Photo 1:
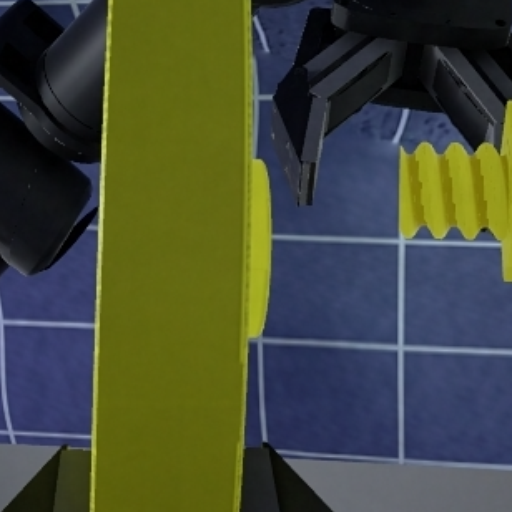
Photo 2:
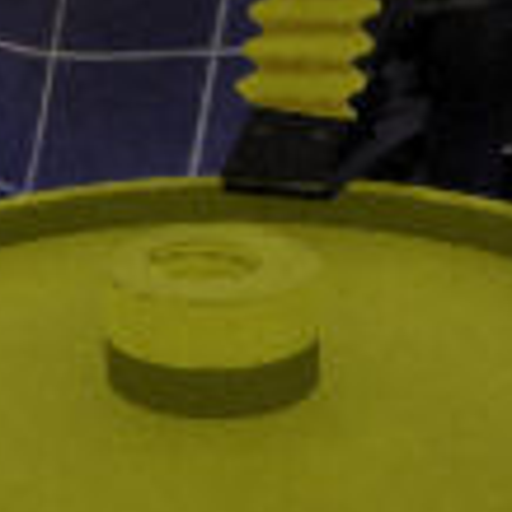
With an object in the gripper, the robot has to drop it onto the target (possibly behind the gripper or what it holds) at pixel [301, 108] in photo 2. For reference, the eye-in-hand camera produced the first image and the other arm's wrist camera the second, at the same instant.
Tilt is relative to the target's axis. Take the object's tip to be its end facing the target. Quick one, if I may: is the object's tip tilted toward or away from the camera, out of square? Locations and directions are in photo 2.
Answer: Toward
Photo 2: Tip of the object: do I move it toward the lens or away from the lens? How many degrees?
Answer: Away from the lens, 11°
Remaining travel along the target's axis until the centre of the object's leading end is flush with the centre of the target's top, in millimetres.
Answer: 32.2 mm
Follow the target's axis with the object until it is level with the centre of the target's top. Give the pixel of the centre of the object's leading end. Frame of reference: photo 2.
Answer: x=236, y=97
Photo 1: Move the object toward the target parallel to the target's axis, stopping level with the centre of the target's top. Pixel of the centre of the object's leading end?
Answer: x=399, y=251
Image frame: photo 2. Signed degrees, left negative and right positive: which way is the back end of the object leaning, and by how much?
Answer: +10°
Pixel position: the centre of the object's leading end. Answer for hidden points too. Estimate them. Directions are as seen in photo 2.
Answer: x=208, y=260
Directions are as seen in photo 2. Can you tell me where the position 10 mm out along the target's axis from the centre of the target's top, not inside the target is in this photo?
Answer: x=291, y=162
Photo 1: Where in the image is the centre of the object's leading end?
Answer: x=260, y=247
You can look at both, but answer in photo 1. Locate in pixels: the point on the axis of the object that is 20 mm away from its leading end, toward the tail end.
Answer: x=173, y=245
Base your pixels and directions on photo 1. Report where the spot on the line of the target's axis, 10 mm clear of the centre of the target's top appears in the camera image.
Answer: x=355, y=189
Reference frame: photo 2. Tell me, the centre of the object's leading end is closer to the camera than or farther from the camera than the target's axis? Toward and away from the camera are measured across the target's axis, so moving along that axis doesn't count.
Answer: Farther
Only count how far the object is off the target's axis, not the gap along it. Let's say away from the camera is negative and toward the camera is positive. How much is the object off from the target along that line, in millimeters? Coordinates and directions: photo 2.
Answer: -7.5 mm
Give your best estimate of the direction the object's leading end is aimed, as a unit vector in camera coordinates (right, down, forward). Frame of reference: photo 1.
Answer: [0.99, 0.03, 0.12]
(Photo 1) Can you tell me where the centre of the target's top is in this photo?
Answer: x=399, y=190
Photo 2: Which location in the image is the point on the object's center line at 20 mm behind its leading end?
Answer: x=210, y=354
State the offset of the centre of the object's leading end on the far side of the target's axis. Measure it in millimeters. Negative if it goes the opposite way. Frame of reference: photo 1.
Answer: 2.2
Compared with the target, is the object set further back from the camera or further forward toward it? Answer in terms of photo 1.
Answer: Further back
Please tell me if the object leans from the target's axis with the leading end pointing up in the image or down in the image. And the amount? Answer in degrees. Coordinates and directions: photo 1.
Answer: 0°
